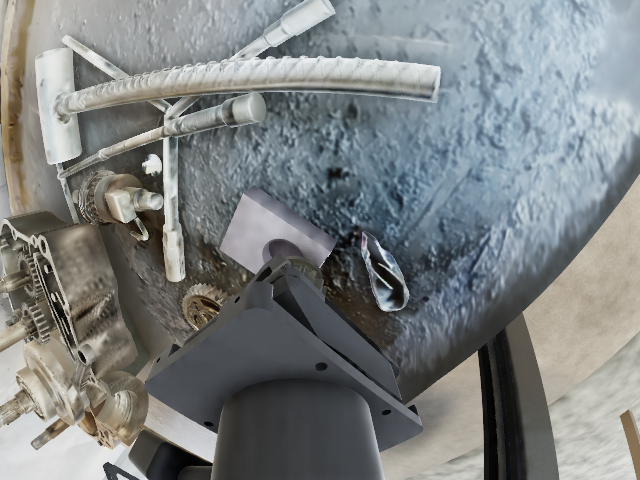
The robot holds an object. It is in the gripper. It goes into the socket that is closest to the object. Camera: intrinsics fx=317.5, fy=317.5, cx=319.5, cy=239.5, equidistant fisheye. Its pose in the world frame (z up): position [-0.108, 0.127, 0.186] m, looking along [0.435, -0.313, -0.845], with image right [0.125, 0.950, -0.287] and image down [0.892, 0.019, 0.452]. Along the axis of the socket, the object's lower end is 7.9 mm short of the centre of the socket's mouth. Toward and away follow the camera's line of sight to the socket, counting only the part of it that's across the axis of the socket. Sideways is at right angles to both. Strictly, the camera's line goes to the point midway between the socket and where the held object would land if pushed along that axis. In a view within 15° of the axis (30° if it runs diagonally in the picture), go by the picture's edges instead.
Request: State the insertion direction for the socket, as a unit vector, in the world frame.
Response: [0.00, 0.00, -1.00]

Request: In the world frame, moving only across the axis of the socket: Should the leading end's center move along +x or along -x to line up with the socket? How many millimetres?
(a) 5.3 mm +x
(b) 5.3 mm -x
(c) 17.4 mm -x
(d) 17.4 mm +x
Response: b

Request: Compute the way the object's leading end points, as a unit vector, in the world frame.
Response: [-0.17, -0.10, -0.98]

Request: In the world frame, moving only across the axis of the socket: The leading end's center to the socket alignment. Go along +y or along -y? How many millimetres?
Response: 13.1 mm -y

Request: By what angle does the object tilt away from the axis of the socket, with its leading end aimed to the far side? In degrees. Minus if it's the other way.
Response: -4

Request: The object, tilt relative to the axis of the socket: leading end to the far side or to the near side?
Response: near side

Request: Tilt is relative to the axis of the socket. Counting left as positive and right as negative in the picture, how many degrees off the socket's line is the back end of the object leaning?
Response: -10°

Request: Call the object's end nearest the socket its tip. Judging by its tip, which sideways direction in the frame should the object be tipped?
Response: Right

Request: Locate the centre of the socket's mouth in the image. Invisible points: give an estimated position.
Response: [283, 259]

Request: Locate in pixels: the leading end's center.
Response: [298, 274]

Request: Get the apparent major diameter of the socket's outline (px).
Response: 47

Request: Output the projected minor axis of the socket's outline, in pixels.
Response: 36

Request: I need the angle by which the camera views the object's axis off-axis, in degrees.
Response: 45

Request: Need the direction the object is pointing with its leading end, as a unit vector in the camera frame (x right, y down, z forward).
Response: [0.17, -0.59, 0.79]

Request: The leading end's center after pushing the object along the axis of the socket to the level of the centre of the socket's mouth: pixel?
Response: [303, 267]
